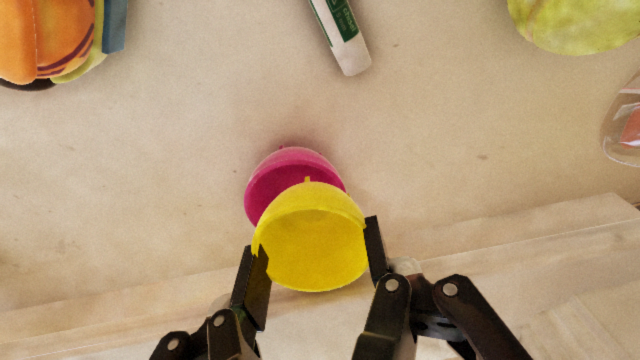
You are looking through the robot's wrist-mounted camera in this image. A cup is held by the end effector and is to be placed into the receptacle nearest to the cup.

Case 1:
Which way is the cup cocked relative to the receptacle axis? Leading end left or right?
right
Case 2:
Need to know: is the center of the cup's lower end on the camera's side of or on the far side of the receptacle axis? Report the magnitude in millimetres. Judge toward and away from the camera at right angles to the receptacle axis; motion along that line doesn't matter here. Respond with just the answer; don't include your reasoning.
far side, 1.3 mm
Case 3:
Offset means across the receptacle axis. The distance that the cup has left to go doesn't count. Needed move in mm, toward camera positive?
1.3 mm
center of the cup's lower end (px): [313, 208]
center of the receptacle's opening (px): [296, 205]
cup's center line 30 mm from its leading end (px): [313, 246]
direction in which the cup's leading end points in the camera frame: [0.00, -0.56, 0.83]
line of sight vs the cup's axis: 39°
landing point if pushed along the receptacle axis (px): [313, 205]
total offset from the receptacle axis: 10.0 mm
